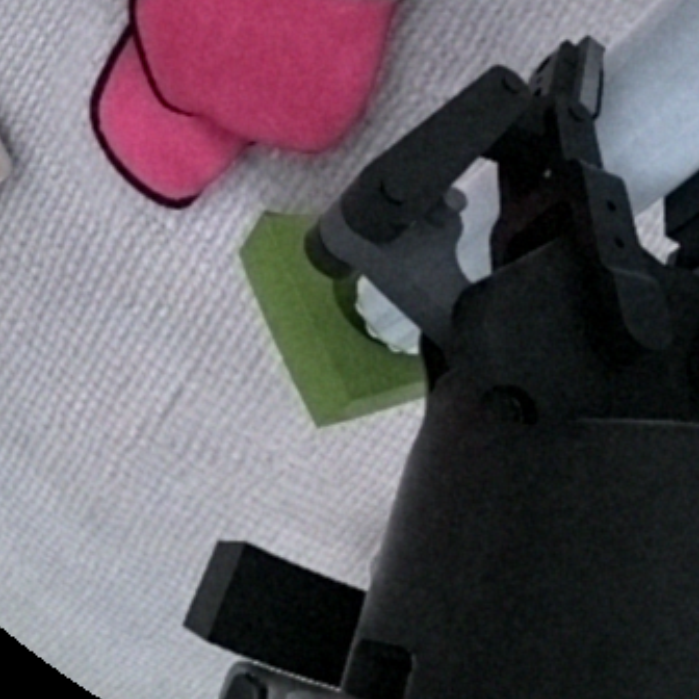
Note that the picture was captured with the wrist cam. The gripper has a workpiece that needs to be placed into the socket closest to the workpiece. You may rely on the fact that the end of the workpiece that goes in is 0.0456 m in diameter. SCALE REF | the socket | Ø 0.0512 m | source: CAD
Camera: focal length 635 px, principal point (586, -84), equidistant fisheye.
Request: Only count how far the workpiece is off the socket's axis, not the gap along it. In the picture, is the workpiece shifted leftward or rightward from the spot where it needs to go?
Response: It's shifted rightward.

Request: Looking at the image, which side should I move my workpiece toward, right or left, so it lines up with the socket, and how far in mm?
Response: Left, 7.9 mm

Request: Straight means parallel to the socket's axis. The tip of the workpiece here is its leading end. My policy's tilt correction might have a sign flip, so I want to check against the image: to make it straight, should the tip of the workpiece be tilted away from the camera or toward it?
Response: The tip should be tilted toward the camera.

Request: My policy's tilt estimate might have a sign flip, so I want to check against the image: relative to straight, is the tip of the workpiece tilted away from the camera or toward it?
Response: The tip is tilted away from the camera.
